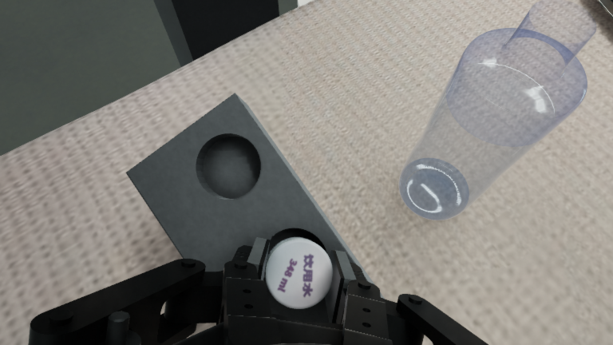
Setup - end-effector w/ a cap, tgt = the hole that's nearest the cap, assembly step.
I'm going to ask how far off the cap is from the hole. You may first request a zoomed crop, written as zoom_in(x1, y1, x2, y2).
zoom_in(220, 180, 360, 320)
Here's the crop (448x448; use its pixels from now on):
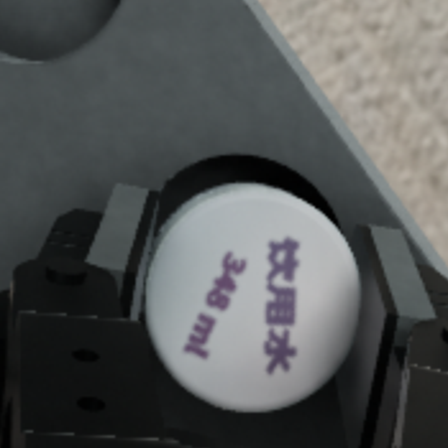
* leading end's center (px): [244, 285]
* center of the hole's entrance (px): [238, 263]
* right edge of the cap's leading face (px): [346, 286]
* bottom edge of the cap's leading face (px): [245, 392]
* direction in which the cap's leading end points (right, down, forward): [-0.07, 0.18, 0.98]
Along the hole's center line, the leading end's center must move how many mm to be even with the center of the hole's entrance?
Hard to tell from nearly end-on: roughly 0 to 14 mm. A look from the side would help.
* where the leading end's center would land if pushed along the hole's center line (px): [249, 276]
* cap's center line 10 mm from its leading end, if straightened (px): [237, 300]
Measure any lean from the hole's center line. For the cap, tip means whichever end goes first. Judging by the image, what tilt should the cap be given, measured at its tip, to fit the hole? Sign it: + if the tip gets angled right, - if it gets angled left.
8°
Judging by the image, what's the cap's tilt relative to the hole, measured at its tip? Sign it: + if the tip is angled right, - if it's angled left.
-8°
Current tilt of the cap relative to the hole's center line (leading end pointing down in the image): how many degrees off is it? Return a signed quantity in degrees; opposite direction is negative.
8
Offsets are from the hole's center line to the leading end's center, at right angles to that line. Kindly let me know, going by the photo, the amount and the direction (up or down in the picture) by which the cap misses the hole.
Down, 2.1 mm
